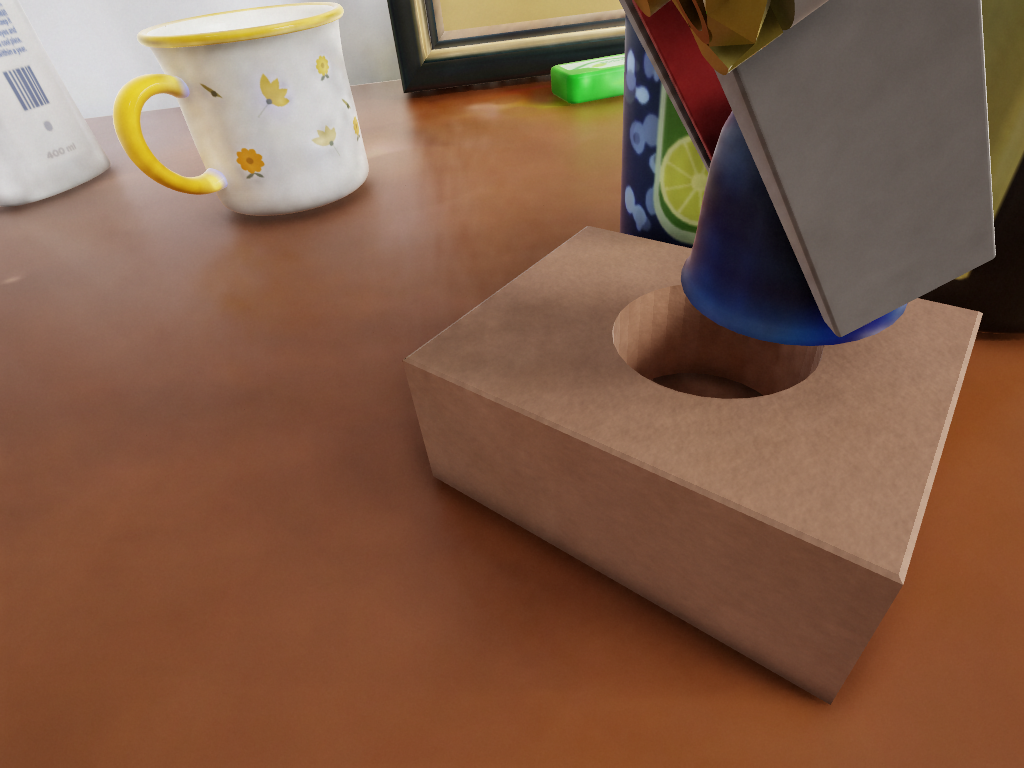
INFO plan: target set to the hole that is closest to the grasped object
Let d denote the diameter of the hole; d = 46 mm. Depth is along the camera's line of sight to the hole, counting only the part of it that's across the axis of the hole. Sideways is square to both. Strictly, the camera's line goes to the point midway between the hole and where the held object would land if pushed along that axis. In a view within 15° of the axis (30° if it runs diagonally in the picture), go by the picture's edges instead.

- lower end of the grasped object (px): (788, 278)
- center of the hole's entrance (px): (713, 333)
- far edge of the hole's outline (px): (725, 284)
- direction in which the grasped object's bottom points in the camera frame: [0.12, 0.72, 0.68]
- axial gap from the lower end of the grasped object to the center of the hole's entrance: 1.8 cm
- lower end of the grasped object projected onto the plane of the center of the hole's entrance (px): (771, 349)
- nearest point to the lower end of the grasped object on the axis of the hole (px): (723, 264)

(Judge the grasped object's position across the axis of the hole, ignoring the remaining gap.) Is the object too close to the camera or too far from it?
Too close

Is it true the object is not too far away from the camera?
Yes

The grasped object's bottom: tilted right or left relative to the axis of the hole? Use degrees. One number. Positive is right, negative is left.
0

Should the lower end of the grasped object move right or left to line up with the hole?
left

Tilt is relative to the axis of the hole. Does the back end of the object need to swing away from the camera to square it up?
Yes

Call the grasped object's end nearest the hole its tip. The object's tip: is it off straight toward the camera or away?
Away, by 5°.
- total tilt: 5 degrees
